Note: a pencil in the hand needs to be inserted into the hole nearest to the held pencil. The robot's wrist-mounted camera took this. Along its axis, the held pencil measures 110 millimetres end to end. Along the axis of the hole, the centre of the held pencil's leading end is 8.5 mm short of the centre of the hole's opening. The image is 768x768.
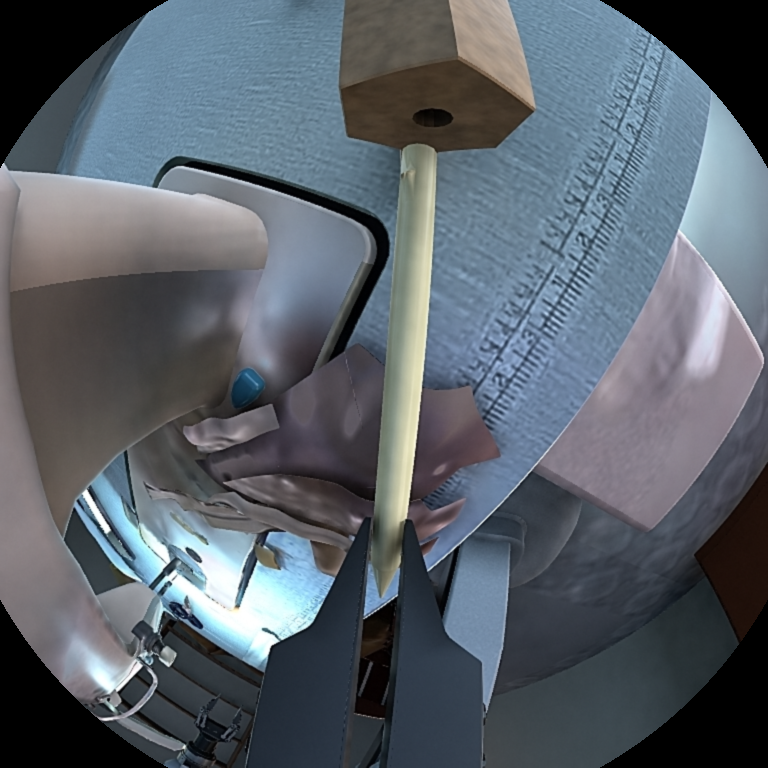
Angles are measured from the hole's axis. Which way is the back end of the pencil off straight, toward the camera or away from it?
Toward the camera, by 10.3°.

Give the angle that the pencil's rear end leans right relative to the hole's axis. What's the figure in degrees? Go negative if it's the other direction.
-3.3

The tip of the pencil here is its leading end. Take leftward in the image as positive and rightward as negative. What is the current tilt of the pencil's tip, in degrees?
-3.3°

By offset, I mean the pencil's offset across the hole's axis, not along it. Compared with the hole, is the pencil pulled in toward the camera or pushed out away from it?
Pushed out

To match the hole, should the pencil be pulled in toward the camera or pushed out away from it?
Pulled in
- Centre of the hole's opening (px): (432, 118)
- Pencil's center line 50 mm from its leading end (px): (403, 380)
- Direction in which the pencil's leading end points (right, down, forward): [0.08, -0.99, -0.15]
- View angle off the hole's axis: 58.4°
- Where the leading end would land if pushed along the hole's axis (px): (418, 122)
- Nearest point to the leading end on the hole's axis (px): (434, 149)
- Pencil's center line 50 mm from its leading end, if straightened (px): (419, 372)
